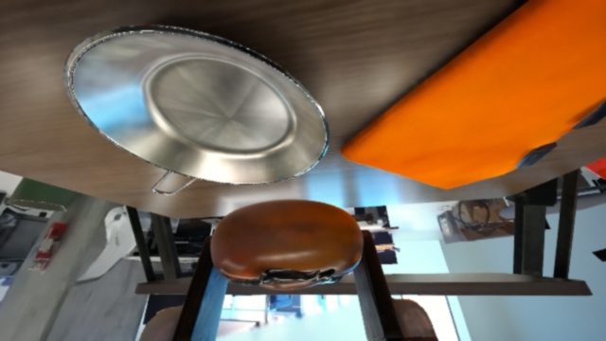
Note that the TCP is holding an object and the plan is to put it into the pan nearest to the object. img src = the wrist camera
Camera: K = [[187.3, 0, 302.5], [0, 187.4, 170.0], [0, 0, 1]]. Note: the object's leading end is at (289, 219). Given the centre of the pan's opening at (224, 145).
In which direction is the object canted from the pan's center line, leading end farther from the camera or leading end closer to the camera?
Farther
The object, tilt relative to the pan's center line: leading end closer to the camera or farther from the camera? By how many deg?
5° farther
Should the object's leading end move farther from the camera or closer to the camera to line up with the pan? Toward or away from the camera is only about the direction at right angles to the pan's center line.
Farther
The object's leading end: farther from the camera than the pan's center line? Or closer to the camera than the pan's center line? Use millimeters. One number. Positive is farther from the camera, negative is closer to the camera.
-20.0
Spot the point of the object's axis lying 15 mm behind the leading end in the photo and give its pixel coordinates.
(288, 251)
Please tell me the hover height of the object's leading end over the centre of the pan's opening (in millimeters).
50.7
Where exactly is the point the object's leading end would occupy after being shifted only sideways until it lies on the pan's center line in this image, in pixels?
(208, 224)
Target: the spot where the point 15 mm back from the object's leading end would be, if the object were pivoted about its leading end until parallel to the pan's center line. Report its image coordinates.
(288, 252)
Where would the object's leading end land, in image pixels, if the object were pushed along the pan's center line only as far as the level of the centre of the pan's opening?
(290, 136)
